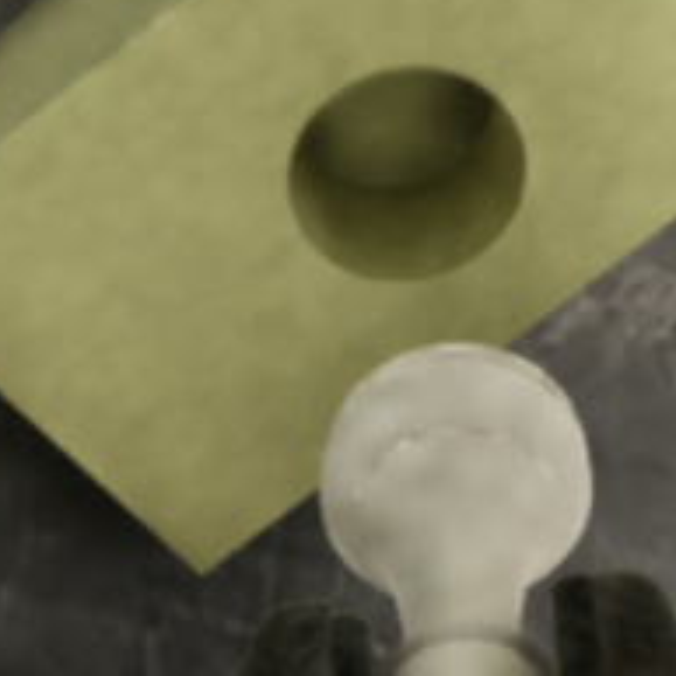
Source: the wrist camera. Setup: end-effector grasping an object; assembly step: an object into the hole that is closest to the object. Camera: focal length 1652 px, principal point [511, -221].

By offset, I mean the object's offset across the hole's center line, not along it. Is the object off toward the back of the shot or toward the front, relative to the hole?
Toward the back
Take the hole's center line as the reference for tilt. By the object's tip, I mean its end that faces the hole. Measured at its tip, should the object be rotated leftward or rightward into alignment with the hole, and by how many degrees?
Leftward, 5.5°
